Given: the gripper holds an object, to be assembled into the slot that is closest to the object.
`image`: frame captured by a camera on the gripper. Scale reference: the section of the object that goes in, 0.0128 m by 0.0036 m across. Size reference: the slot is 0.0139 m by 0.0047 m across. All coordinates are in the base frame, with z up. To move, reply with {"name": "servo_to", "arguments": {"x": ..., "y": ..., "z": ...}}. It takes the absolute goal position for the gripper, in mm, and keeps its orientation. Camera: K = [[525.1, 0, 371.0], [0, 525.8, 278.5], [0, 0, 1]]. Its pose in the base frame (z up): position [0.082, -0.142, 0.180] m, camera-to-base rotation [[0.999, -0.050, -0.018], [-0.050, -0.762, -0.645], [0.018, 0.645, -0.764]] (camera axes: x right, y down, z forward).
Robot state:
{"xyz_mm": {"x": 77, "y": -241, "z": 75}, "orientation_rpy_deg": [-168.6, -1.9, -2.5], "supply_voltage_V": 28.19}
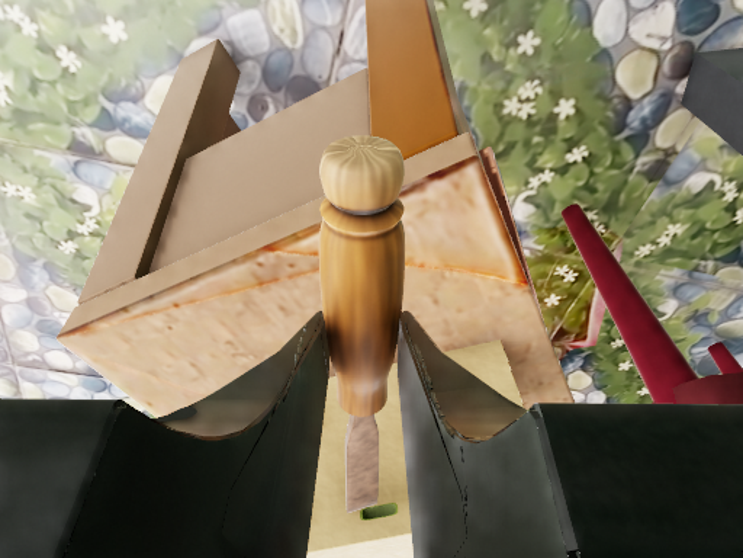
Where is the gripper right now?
{"x": 77, "y": -241, "z": 75}
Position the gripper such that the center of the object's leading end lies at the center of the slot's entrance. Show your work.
Now at {"x": 77, "y": -241, "z": 75}
Move by {"x": 7, "y": -3, "z": 0}
x: 77 + 7 = 84
y: -241 - 3 = -244
z: 75 + 0 = 75
Final answer: {"name": "servo_to", "arguments": {"x": 84, "y": -244, "z": 75}}
